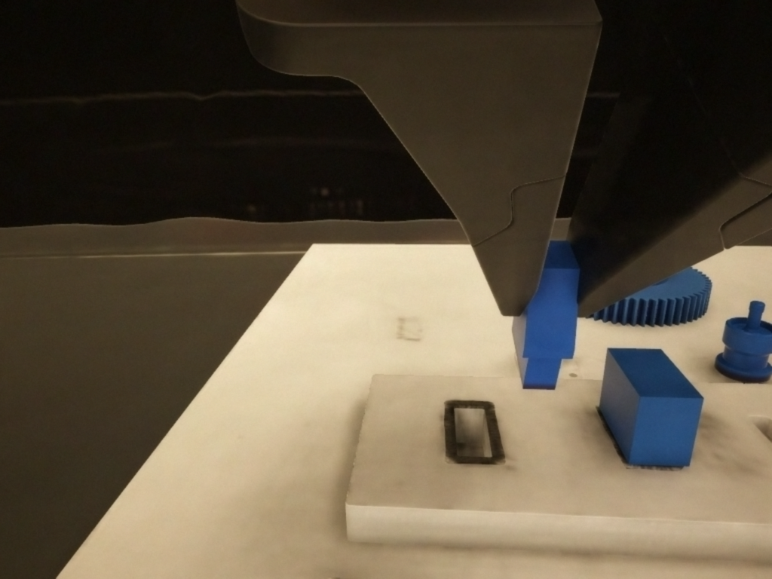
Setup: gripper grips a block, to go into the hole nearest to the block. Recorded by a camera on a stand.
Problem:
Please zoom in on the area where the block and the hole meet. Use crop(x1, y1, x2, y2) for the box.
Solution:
crop(400, 130, 720, 450)
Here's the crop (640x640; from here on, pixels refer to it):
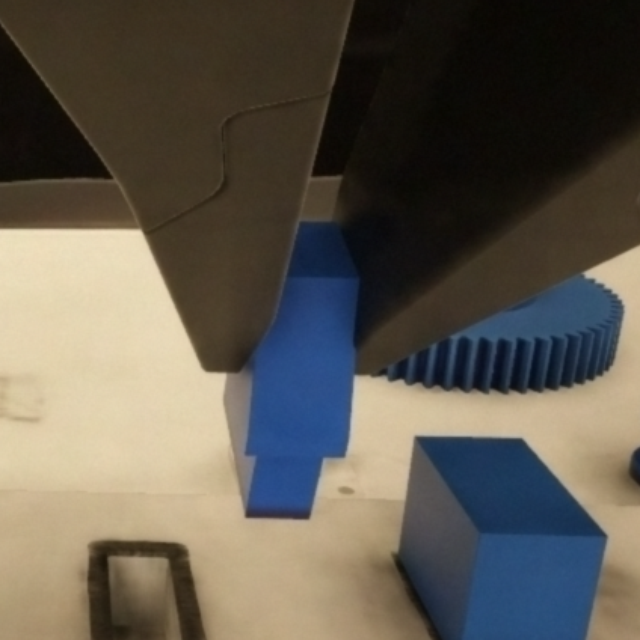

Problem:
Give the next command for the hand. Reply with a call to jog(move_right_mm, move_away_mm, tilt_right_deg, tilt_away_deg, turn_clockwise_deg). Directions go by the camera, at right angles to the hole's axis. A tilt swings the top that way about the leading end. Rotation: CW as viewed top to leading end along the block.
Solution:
jog(-11.9, -4.0, -3, 16, 1)

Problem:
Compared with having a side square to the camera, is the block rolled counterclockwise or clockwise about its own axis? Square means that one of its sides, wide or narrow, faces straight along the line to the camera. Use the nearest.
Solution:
counterclockwise

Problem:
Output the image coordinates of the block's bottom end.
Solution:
(263, 455)

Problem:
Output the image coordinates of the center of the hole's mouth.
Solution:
(143, 598)

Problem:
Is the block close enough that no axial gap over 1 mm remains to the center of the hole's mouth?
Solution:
no

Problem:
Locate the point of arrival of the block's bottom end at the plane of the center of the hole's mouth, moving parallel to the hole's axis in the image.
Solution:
(251, 591)
